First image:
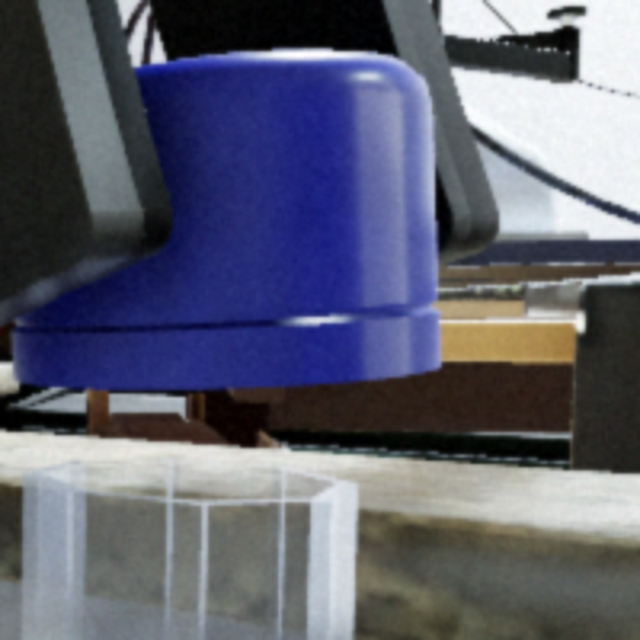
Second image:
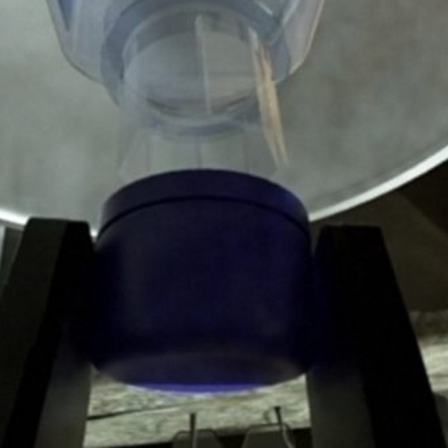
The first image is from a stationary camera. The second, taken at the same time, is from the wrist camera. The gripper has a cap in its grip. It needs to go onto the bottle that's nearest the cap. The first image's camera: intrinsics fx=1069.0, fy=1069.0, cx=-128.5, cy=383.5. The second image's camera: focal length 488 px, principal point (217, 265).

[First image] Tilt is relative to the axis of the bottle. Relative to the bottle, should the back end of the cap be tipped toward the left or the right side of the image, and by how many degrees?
Toward the right side, 2.6 degrees
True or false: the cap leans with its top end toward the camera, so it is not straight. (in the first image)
True
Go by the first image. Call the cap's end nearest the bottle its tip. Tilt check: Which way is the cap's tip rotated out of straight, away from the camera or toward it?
The tip is rotated 2.4° away from the camera.
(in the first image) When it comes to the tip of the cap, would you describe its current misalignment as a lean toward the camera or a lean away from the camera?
Away
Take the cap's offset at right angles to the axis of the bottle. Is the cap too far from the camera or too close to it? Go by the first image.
Too close to the camera, by 2.2 mm.
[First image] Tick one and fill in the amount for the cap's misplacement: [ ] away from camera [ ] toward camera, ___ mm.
Toward camera, 2.2 mm
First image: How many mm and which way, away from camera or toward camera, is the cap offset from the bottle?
2.2 mm toward the camera.
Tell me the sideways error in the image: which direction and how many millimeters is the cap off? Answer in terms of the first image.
Right, 2.1 mm
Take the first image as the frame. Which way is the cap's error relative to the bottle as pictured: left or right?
Right
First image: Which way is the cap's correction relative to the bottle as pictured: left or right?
Left
